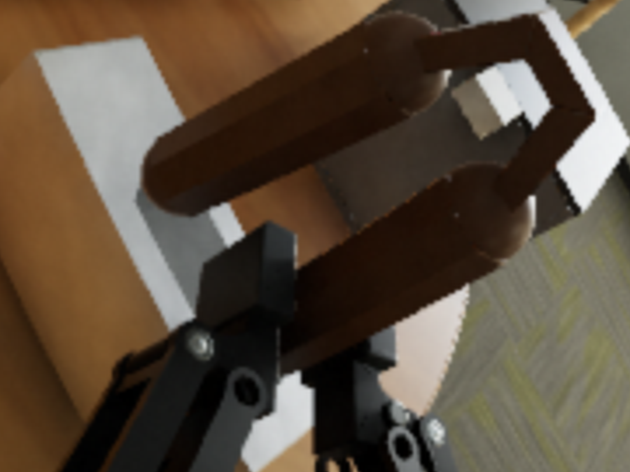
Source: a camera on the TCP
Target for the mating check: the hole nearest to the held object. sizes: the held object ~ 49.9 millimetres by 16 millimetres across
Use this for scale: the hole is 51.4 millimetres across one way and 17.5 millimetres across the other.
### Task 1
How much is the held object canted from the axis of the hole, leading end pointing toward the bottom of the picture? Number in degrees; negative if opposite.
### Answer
-1
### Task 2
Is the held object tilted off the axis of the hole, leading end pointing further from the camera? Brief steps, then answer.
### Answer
If it were straight, the held object would be seen about 43° from end-on
It's seen about 45° from end-on
Its back end leans 45 - 43 = 2° further from the camera, so its leading end points nearer to the camera
=> no
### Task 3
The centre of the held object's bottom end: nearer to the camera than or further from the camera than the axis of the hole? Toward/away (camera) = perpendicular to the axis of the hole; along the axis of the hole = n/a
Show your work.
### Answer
Leading end at [199, 269], hole at [211, 280]
Gap along the axis ≈ 6.8 mm
Pushed straight in, it lands at [179, 280]
Its miss has a component of 28.6 px nearer to the camera
Scale that way ≈ 3.66 px/mm
Offset = 28.6 / 3.66 = 7.8 mm
=> nearer
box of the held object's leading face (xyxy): [138, 169, 260, 367]
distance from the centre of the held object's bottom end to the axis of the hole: 8.4 mm
